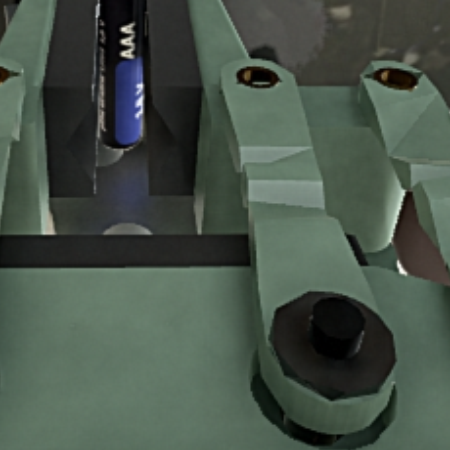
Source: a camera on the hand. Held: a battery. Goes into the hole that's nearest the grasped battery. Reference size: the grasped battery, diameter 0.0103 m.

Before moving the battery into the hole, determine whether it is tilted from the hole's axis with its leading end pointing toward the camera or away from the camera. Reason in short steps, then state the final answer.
Leading end at (120, 139)
30 mm back along its center line: (121, 26)
If it were straight, that would be at (124, 36)
The difference has a component of 11.3 px away from the camera
At about 2.73 px/mm, that's 11.3 / 2.73 = 4.1 mm
Its rear end leans asin(4.1 / 30) = 8° that way, so its leading end points toward the camera
Answer: toward
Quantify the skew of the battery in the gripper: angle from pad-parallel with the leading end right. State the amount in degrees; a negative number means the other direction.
0
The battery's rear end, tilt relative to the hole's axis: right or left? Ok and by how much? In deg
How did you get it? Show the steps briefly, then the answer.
Leading end at (120, 139)
30 mm back along its center line: (121, 26)
If it were straight, that would be at (124, 36)
The difference has a component of 2.7 px left
At about 4.7 px/mm, that's 2.7 / 4.7 = 0.6 mm
Its rear end leans asin(0.6 / 30) = 1° that way, so its leading end points right
Answer: left, 1°
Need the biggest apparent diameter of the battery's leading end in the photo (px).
43 px
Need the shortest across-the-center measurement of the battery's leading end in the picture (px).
25 px
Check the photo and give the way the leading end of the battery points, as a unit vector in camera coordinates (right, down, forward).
[-0.04, 0.83, 0.56]
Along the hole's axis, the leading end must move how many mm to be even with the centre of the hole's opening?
3.0 mm
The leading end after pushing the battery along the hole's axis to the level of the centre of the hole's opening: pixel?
(119, 148)
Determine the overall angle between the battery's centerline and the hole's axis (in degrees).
8°
